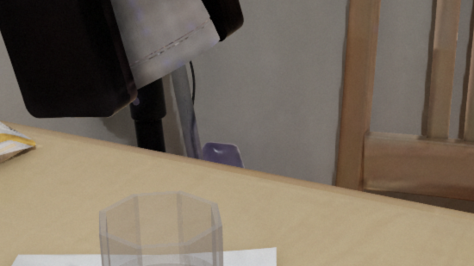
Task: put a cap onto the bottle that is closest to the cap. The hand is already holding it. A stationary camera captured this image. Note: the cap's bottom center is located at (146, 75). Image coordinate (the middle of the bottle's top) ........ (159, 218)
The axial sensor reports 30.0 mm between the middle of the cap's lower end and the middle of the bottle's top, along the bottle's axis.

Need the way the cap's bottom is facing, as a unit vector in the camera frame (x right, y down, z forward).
[0.44, 0.86, 0.25]
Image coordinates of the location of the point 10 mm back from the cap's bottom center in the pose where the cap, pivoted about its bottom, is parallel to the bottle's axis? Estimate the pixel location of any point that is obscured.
(143, 24)
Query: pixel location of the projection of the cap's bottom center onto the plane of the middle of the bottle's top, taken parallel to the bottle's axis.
(154, 212)
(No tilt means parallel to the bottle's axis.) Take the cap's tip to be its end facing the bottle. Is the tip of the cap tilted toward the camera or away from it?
toward
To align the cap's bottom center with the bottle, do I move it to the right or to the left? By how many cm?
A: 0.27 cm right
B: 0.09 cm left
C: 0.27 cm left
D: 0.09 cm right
D
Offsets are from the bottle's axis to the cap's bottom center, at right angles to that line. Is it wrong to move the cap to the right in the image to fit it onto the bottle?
No
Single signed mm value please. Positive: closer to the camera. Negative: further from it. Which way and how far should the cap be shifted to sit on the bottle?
2.9
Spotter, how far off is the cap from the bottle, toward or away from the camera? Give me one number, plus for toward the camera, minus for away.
-2.9 mm
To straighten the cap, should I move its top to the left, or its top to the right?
Top to the right
